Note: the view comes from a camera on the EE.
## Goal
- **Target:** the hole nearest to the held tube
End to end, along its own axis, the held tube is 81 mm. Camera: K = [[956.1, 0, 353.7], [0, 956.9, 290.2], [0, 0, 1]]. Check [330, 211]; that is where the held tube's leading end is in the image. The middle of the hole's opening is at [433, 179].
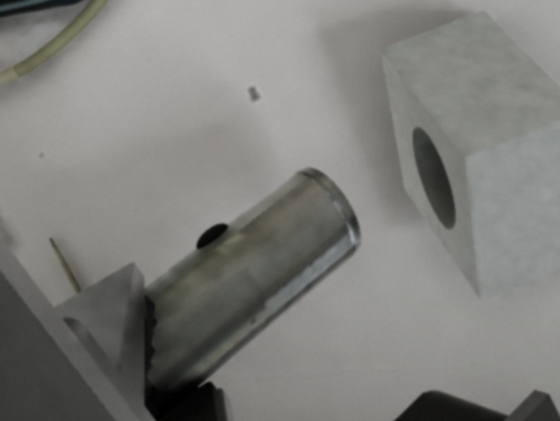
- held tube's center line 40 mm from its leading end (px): [182, 323]
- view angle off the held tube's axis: 66 degrees
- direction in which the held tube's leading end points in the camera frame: [0.72, -0.58, 0.38]
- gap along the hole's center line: 23.7 mm
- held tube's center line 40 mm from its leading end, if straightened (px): [152, 281]
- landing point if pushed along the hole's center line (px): [431, 172]
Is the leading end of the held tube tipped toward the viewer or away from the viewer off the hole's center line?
away
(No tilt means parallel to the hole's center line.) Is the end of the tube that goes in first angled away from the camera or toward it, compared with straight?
away
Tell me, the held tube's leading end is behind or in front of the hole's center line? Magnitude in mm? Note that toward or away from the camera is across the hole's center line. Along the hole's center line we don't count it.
0.0 mm
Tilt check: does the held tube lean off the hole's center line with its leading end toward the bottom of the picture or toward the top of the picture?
up
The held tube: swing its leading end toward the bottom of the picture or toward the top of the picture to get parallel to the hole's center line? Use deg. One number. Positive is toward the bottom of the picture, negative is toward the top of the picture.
14
